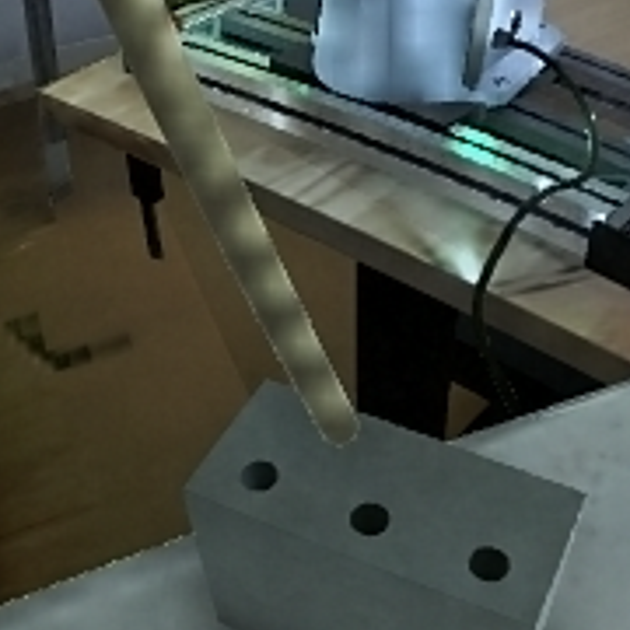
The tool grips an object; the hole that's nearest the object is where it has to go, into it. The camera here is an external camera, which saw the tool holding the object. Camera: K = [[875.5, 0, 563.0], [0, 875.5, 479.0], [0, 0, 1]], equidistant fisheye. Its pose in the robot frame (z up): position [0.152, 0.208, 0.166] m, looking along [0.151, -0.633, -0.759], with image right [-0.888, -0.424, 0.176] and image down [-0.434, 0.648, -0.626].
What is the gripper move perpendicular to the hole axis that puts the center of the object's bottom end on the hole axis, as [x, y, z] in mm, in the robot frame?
[-3.9, -1.5, 0.0]

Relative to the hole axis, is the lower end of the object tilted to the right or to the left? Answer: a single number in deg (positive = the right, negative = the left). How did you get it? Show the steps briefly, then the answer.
Lower end at [343, 434]
50 mm back along its center line: [208, 169]
If it were straight, that would be at [346, 137]
The difference has a component of 135.3 px to the left
At about 8.84 px/mm, that's 135.3 / 8.84 = 15.3 mm
Its tail end leans asin(15.3 / 50) = 18° that way, so its lower end points to the right
=> 18

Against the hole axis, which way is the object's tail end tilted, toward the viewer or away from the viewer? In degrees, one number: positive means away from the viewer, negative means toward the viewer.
-4

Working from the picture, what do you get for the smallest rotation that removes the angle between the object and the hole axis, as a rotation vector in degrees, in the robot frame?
[13, -13, 0]

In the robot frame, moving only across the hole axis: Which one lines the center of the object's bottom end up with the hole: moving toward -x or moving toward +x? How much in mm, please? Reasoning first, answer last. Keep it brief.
Move to the right ≈ 4.1 mm, along [-0.82, -0.57, 0.00]
Move away from the viewer ≈ -1.0 mm, along [0.57, -0.82, 0.00]
x: 4.1 × -0.82 + -1.0 × 0.57 = -3.9 mm
=> 3.9 mm -x
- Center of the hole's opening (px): [369, 519]
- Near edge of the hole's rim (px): [370, 536]
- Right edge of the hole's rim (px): [390, 518]
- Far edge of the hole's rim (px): [369, 502]
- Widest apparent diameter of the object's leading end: 38 px
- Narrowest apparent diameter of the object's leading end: 28 px
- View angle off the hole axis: 36°
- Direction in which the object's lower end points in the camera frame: [0.12, 0.55, 0.83]

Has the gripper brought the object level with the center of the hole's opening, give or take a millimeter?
No
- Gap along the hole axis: 20.3 mm
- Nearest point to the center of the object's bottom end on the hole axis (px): [370, 438]
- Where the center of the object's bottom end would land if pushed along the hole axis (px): [345, 514]
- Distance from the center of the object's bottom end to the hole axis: 4.2 mm
